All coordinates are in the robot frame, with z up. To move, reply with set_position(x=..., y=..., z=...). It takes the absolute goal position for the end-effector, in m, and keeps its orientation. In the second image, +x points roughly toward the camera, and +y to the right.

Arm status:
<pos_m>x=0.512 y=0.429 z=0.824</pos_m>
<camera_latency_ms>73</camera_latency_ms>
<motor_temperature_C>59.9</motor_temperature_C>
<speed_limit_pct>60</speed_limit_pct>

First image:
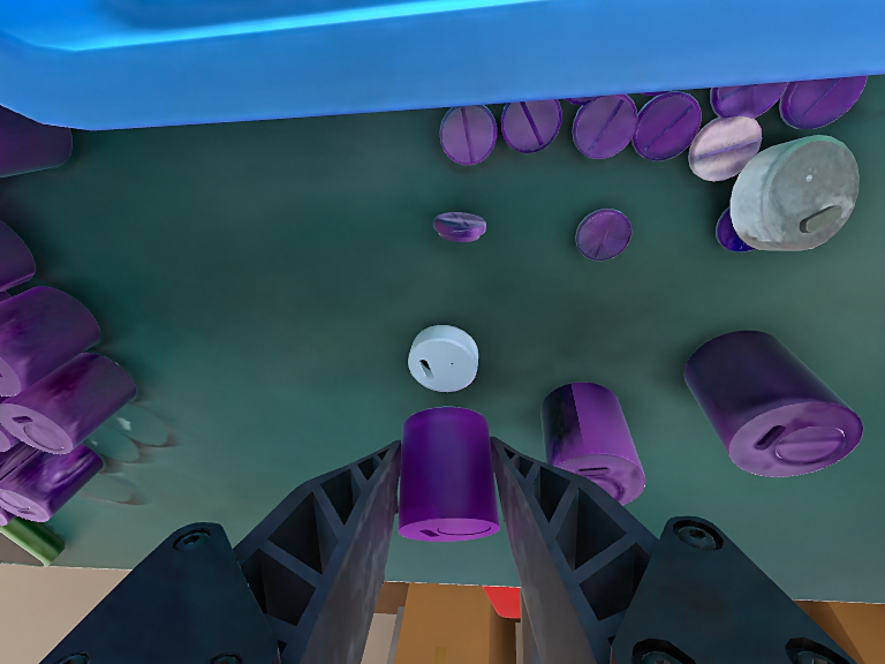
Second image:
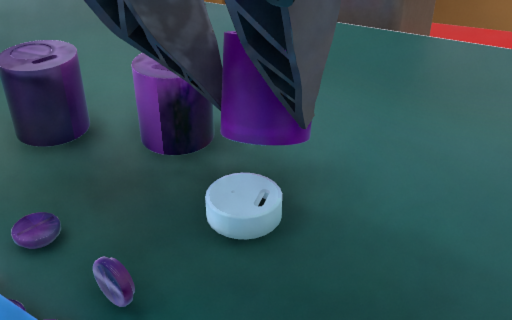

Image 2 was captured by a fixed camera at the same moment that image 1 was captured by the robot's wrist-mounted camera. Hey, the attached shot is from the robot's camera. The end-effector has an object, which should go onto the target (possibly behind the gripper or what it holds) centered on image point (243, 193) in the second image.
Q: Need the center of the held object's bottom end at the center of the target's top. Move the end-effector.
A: set_position(x=0.525, y=0.422, z=0.811)
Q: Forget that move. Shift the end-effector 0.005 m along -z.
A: set_position(x=0.512, y=0.429, z=0.819)
